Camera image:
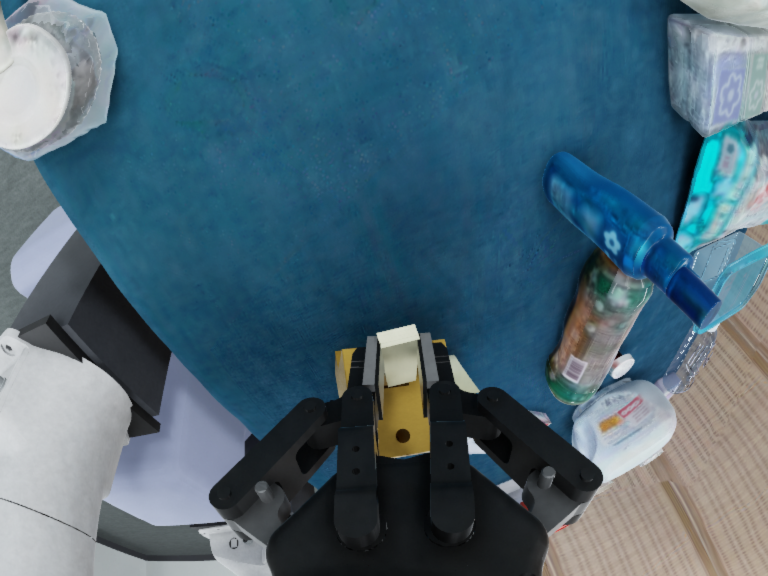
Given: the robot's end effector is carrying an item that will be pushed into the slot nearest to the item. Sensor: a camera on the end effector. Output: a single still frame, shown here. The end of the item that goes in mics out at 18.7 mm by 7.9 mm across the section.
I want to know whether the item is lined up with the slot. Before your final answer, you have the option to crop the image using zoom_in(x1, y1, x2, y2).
zoom_in(340, 320, 450, 430)
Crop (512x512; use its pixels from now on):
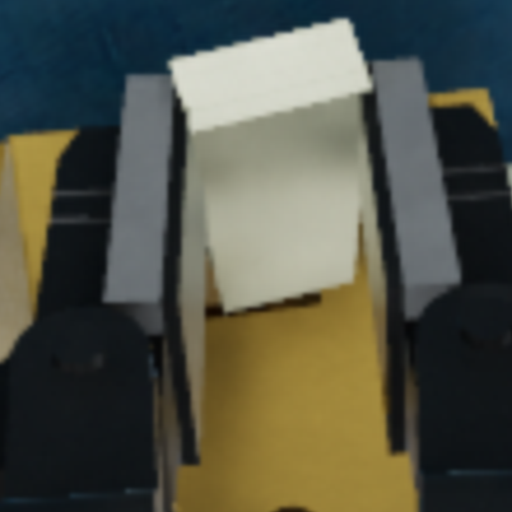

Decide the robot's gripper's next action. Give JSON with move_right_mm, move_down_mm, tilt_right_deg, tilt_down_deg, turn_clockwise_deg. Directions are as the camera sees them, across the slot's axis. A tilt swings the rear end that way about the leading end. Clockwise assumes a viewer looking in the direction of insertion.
{"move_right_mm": -3.8, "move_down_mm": 0.2, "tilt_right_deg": 13, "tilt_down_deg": 0, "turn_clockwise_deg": 4}

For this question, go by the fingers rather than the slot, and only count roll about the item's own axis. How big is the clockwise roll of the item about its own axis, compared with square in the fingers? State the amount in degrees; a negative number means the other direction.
-11

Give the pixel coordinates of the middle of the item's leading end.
x=282, y=271

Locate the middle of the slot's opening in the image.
x=248, y=281

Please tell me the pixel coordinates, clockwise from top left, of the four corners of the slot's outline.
x=174, y=257, x=311, y=242, x=322, y=304, x=184, y=321

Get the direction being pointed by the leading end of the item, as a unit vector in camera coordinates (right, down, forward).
[0.06, 0.48, 0.87]

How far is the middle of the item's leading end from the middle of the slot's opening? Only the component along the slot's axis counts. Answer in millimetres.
5.4 mm

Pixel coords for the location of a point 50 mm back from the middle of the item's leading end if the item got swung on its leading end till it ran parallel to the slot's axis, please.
x=370, y=161

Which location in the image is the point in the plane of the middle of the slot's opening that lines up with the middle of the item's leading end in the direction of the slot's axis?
x=274, y=280

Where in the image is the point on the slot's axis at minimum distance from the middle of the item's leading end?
x=255, y=272
